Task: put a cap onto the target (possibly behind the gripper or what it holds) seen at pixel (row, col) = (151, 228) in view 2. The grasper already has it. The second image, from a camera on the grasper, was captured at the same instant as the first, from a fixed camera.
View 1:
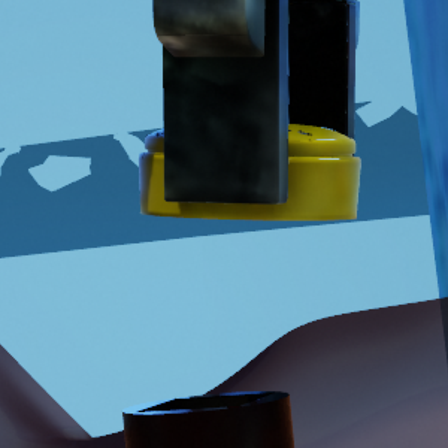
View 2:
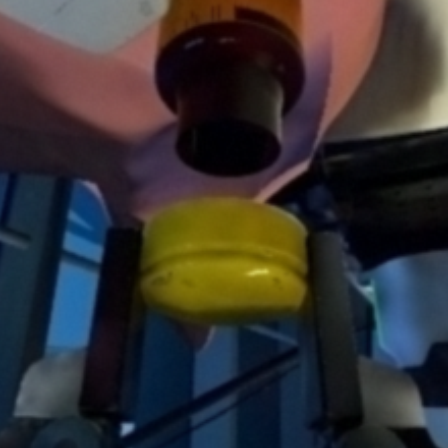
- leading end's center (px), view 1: (248, 215)
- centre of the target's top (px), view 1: (205, 402)
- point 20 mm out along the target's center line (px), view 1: (195, 296)
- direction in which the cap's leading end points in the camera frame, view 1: [-0.02, 0.99, 0.11]
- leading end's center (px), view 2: (225, 243)
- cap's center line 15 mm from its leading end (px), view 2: (223, 301)
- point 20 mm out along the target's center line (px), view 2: (226, 211)
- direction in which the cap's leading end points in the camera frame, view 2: [0.03, -0.86, 0.51]
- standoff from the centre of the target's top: 34 mm
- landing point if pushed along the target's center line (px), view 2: (228, 127)
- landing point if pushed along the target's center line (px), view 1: (265, 398)

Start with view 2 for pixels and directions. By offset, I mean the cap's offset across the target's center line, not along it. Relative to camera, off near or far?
Near

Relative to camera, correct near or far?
Far

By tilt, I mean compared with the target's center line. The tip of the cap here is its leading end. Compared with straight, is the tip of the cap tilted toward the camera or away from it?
The tip is tilted 7° away from the camera.

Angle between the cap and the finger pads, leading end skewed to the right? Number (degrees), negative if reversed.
1
